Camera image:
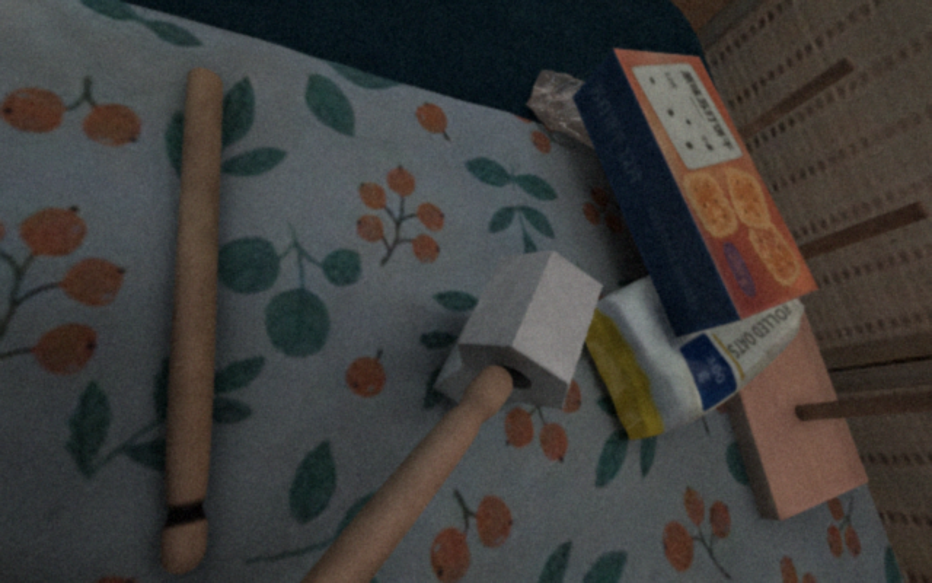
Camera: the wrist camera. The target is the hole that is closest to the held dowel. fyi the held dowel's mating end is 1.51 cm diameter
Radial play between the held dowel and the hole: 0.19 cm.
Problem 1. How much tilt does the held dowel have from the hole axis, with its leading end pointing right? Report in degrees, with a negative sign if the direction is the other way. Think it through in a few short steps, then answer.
Leading end at (505,370)
50 mm back along its center line: (420,475)
If it were straight, that would be at (451,495)
The difference has a component of 36.4 px left
At about 2.93 px/mm, that's 36.4 / 2.93 = 12.4 mm
Its rear end leans asin(12.4 / 50) = 14° that way, so its leading end points right
=> 14
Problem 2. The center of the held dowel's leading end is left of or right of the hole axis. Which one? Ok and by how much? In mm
3.2 mm left
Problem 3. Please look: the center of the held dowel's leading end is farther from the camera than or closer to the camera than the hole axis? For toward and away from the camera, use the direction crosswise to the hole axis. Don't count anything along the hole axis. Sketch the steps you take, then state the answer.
Leading end at (505,370), hole at (510,377)
Gap along the axis ≈ 3.9 mm
Pushed straight in, it lands at (508,361)
Its miss has a component of 13.2 px closer to the camera
Scale that way ≈ 0.97 px/mm
Offset = 13.2 / 0.97 = 13.6 mm
=> closer
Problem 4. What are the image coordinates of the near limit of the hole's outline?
(514,369)
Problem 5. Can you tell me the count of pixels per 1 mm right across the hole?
2.4
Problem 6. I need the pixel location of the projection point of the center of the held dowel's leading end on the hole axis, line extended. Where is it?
(507,385)
